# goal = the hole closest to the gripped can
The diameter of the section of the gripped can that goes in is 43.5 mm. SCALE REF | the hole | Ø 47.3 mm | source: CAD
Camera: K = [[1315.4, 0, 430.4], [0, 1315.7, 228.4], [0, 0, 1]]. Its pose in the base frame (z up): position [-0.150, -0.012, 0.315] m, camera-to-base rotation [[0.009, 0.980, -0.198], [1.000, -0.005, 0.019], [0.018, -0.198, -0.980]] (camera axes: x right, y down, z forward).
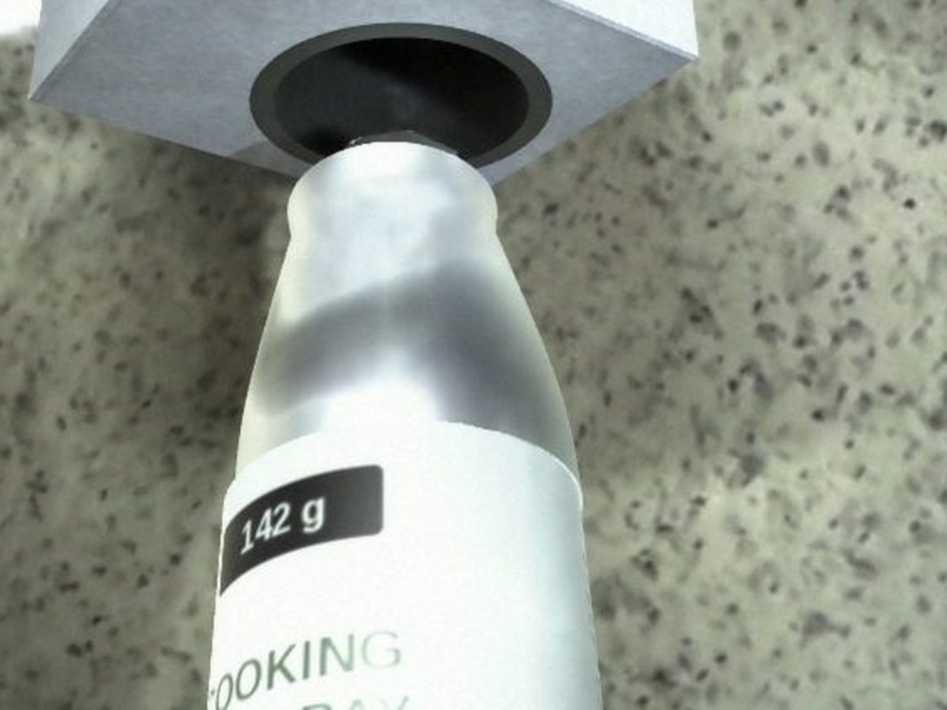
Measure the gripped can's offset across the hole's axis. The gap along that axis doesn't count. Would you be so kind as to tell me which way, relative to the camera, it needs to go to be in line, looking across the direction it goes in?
Toward the camera

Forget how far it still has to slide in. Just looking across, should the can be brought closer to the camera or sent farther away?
closer

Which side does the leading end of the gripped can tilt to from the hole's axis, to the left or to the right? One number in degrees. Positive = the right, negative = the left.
-1

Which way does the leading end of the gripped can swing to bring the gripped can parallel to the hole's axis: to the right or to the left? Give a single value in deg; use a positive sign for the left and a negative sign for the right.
-1

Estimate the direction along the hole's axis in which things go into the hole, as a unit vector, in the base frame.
[-0.97, 0.00, -0.23]

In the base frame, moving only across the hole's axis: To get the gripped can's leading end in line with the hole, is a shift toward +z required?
Yes

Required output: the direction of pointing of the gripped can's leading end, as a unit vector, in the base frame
[-0.88, -0.01, -0.47]

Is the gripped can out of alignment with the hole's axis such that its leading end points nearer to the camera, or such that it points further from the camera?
Further

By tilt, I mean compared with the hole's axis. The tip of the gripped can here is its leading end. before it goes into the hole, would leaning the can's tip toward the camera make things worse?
no

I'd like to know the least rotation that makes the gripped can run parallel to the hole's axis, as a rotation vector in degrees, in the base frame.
[0, 15, -1]
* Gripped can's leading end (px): (395, 178)
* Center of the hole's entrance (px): (401, 109)
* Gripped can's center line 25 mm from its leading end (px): (397, 288)
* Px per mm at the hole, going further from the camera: 2.8
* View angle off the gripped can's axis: 48°
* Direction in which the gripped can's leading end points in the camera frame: [-0.03, -0.77, 0.64]
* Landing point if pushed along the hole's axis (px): (395, 124)
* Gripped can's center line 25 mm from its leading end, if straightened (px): (395, 306)
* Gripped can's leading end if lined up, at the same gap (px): (401, 164)
